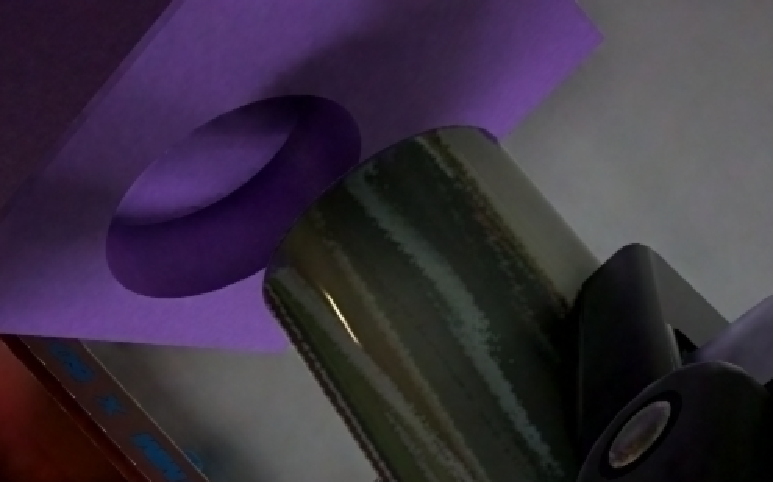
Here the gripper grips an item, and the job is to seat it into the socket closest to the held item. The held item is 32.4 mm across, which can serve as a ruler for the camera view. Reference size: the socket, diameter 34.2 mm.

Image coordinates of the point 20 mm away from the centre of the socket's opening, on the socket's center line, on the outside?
(327, 331)
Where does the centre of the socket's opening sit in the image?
(240, 204)
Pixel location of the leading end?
(384, 227)
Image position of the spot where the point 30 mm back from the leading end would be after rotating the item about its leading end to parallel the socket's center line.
(541, 437)
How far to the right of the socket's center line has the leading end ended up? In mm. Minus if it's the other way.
+12.1
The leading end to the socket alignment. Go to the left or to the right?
Left
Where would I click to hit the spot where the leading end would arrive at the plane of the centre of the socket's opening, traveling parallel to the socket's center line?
(321, 144)
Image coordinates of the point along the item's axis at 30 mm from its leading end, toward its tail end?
(540, 438)
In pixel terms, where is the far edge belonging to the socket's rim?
(284, 255)
